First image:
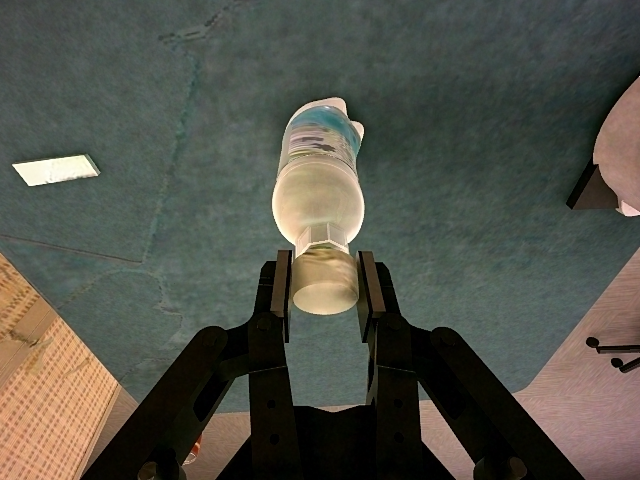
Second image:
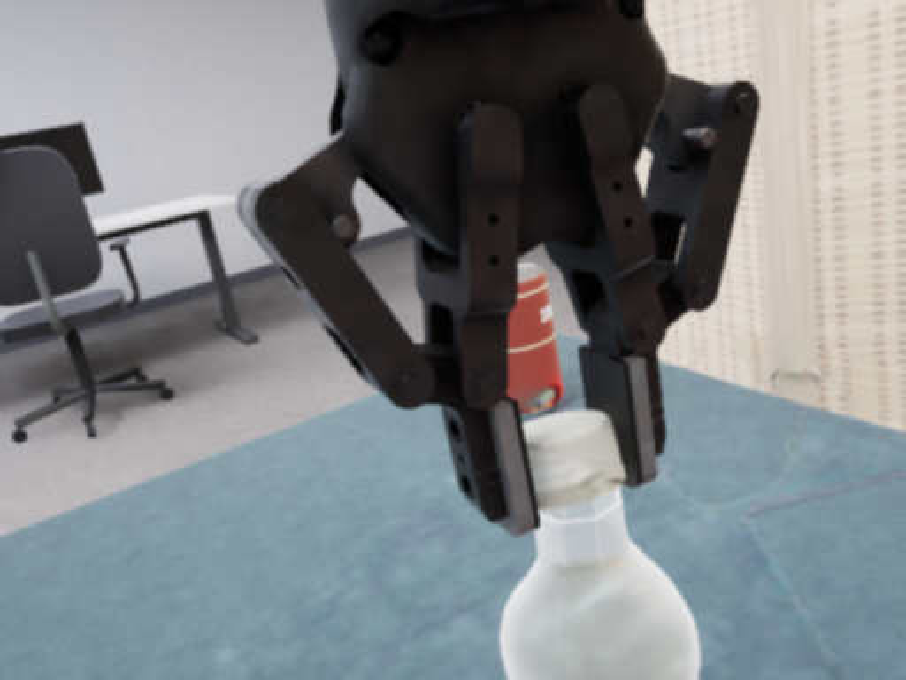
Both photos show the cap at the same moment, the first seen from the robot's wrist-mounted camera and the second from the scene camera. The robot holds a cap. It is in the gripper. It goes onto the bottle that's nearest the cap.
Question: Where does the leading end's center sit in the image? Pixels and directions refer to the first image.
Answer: (324, 268)
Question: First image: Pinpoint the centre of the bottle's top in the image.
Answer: (324, 260)
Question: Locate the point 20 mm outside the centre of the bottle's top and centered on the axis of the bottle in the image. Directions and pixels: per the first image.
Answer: (325, 291)
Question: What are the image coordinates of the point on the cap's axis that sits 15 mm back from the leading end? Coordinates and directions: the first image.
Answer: (325, 296)
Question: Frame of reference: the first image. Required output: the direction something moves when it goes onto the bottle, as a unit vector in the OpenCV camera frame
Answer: [-0.03, -0.65, 0.76]
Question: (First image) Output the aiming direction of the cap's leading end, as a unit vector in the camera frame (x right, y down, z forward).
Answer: [-0.01, -0.77, 0.63]
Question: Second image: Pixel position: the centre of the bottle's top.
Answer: (575, 498)
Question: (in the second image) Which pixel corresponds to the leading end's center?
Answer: (568, 485)
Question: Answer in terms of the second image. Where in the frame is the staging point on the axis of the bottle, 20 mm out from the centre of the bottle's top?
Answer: (565, 432)
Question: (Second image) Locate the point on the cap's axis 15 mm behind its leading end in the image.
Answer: (555, 433)
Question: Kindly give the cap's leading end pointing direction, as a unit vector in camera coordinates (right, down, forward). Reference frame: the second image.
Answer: [0.25, 0.96, 0.12]
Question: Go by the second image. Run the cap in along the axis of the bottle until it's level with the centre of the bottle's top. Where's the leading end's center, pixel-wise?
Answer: (569, 494)
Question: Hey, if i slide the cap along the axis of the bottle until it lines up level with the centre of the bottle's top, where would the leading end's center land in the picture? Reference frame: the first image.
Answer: (324, 264)
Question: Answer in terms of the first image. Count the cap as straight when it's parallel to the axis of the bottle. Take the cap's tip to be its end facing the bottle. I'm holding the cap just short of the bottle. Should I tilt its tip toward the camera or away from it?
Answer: Away from the camera.
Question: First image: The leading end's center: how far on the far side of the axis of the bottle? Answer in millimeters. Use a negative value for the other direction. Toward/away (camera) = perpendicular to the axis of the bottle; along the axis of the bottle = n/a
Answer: 2.9
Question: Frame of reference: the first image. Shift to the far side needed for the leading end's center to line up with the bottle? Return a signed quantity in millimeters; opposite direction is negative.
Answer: -2.9
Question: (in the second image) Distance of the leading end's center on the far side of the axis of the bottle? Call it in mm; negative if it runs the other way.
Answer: 2.5
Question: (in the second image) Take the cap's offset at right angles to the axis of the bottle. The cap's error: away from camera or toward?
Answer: Away from the camera.
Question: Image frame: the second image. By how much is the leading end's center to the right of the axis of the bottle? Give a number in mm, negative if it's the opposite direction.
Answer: -1.5
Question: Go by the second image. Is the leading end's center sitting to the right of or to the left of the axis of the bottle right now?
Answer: Left
